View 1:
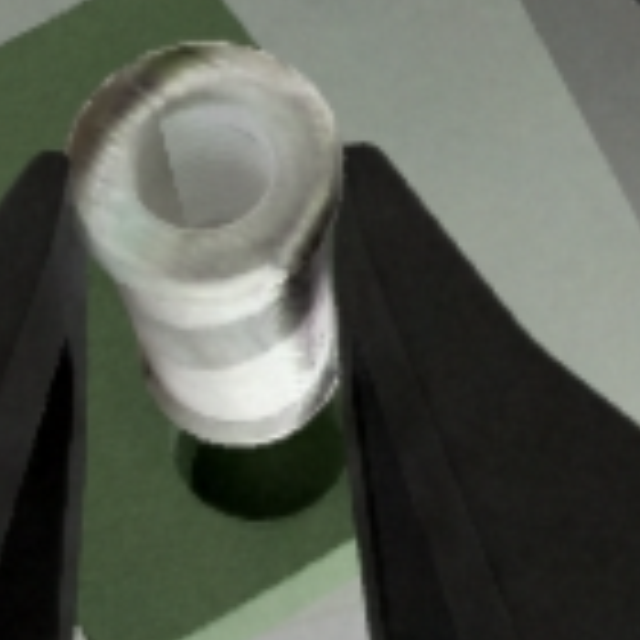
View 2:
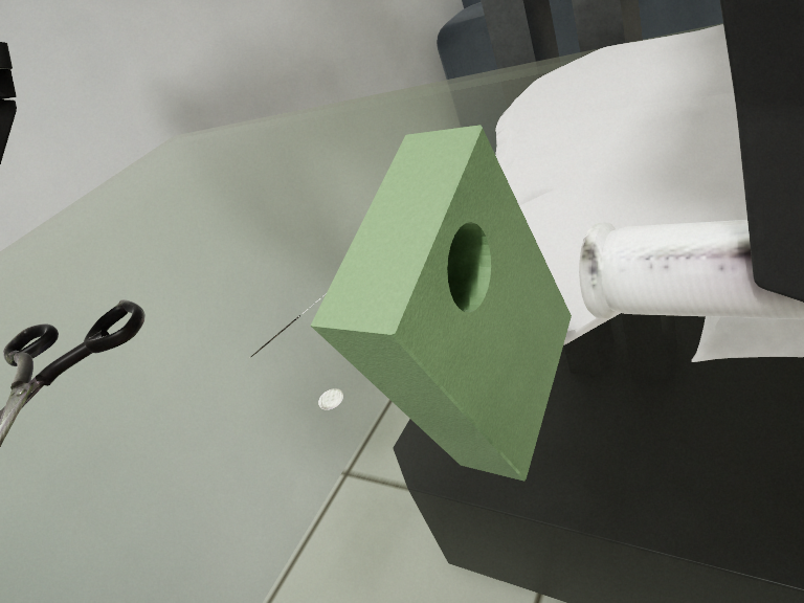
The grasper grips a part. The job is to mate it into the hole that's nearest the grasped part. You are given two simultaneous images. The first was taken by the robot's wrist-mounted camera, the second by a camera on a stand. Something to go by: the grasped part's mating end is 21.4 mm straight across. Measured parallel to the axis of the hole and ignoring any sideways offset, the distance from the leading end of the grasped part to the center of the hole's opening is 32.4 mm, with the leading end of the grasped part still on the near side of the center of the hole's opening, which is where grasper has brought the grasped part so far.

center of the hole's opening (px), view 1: (261, 434)
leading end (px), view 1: (242, 351)
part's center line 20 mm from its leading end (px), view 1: (226, 291)
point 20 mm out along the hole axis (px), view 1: (247, 386)
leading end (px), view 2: (595, 271)
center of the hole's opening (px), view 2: (470, 267)
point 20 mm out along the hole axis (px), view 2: (544, 269)
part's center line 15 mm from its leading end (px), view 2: (665, 269)
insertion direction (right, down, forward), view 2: [-0.82, -0.06, 0.58]
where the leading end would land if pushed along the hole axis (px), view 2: (469, 267)
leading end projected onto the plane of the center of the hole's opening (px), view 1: (264, 435)
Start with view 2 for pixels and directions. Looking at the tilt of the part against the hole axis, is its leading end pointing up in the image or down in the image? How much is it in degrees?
3° down
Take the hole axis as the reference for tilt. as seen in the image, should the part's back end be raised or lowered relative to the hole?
it should be lowered.
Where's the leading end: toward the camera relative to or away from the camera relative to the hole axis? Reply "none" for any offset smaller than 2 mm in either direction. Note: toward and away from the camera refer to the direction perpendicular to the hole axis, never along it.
none
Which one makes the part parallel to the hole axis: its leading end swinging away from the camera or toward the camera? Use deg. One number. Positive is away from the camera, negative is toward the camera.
-2
